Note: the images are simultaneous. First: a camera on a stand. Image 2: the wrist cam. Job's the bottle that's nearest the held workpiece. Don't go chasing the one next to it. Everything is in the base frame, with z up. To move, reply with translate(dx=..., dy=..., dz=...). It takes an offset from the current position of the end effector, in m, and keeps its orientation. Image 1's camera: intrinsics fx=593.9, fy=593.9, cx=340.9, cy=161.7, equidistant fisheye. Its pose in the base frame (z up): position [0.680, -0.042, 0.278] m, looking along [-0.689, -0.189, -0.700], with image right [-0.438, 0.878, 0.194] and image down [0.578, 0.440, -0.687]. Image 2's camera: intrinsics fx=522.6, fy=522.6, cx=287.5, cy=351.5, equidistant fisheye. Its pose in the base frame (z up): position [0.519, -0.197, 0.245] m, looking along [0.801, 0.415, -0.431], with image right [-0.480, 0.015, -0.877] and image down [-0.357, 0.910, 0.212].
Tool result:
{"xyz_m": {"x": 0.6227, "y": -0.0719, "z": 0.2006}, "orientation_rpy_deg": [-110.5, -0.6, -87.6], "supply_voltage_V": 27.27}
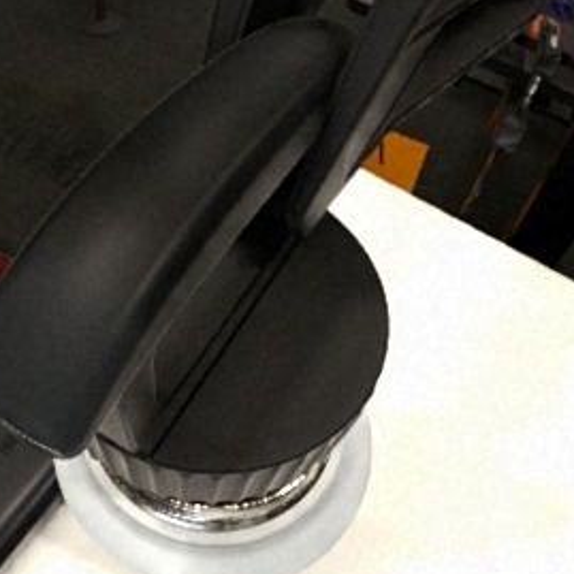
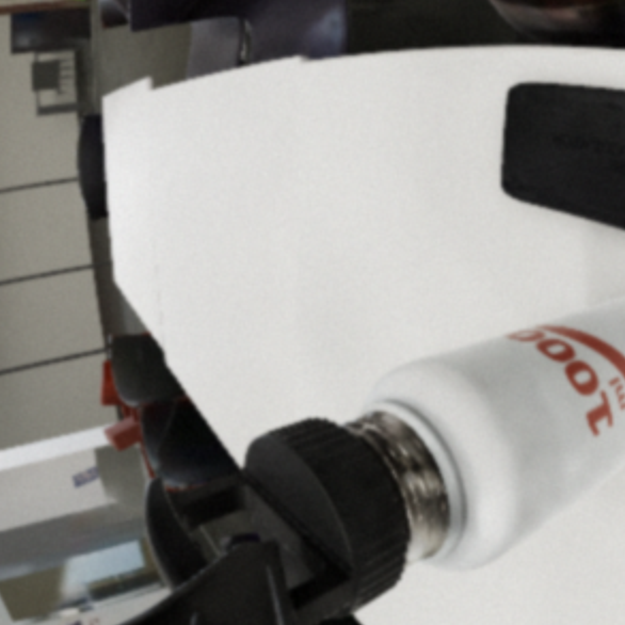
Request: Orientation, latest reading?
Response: [-110.5, -0.6, -87.6]
